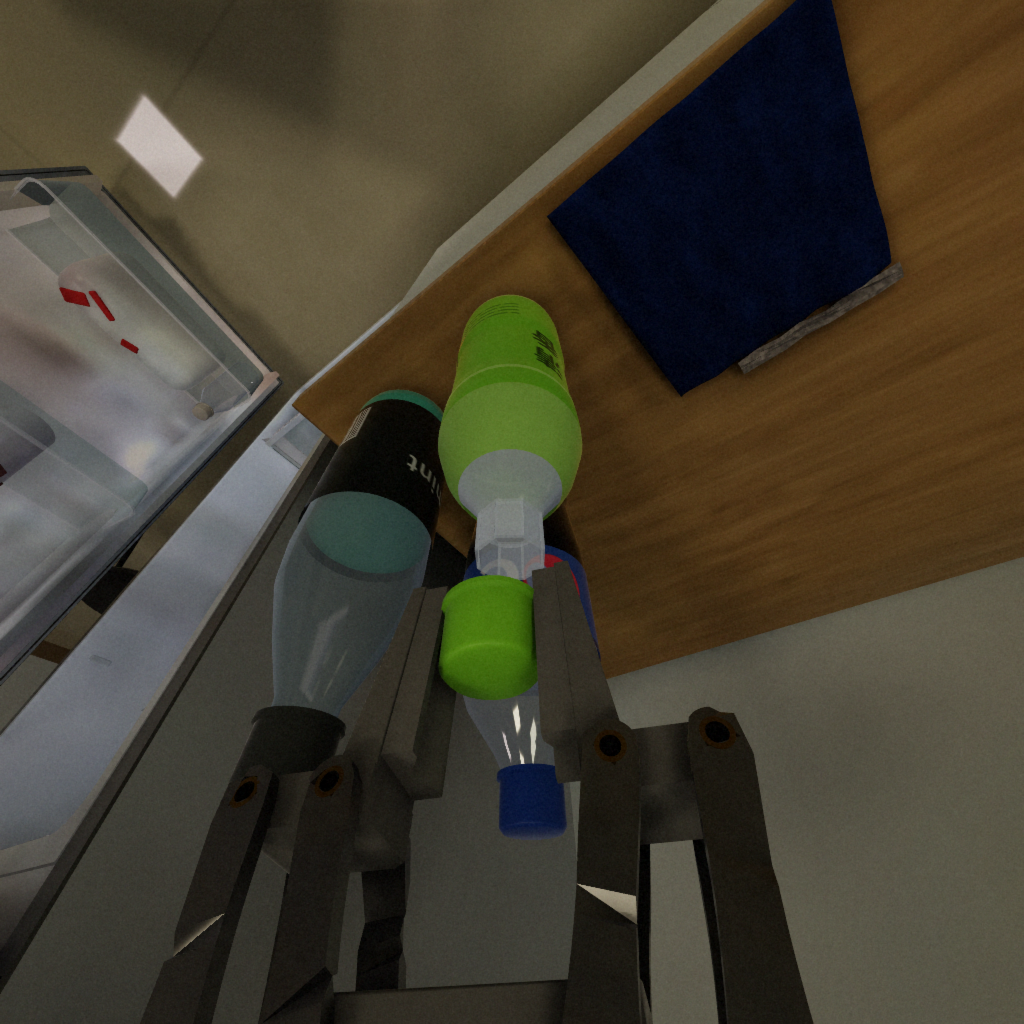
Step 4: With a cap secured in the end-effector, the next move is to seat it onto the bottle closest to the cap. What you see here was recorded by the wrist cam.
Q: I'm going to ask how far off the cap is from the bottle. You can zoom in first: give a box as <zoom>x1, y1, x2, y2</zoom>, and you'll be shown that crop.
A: <zoom>340, 530, 570, 760</zoom>
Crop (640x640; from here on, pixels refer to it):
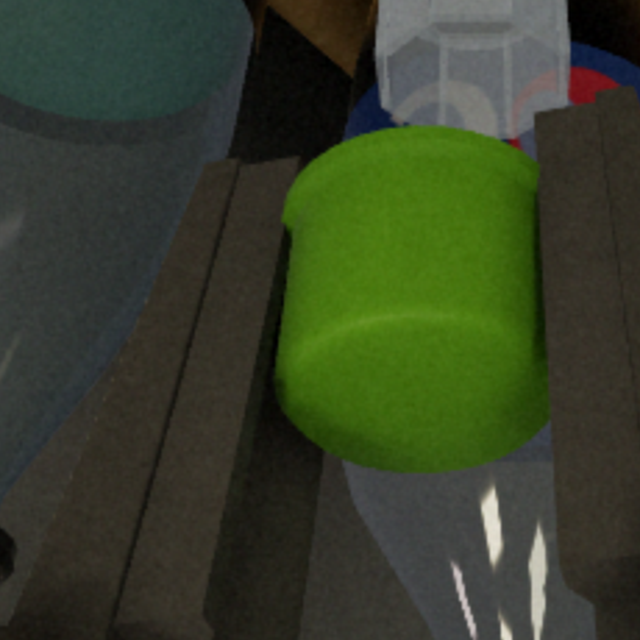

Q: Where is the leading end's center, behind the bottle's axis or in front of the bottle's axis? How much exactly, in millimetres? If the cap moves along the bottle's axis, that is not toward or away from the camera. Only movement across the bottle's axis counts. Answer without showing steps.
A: 0.3 mm behind

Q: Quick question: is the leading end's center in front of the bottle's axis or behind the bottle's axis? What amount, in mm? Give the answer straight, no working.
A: 0.3 mm behind

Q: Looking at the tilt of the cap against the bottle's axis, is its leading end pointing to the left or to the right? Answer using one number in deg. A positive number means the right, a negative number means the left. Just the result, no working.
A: -1

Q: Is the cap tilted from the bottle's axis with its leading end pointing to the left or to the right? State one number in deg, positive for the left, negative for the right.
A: +1

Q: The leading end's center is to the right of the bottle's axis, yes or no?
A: no

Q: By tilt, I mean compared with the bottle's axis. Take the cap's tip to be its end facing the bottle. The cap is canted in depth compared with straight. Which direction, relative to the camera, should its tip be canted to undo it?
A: Toward the camera
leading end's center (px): x=424, y=224
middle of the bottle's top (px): x=473, y=80
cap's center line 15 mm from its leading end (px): x=422, y=337
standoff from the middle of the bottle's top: 22.0 mm
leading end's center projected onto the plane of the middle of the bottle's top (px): x=430, y=81
